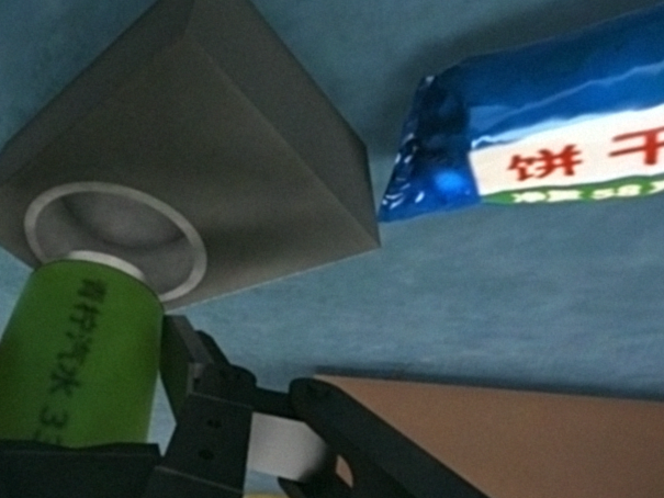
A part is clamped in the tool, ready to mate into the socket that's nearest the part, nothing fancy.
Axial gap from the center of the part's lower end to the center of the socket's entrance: 6 mm
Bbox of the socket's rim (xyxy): [34, 191, 194, 297]
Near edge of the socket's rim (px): (128, 196)
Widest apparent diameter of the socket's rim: 164 px
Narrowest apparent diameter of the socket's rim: 98 px
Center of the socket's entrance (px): (111, 250)
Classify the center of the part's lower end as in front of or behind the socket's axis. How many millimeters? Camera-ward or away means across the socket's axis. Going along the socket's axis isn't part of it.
21 mm behind
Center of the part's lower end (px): (97, 293)
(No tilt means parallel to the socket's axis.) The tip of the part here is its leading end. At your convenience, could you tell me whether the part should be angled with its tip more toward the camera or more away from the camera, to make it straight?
Toward
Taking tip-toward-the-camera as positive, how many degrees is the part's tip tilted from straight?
-5 degrees
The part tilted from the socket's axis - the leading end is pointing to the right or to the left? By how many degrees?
1° left
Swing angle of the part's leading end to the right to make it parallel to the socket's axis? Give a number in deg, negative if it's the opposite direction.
1
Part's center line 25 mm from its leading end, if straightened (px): (79, 351)
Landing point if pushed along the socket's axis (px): (101, 280)
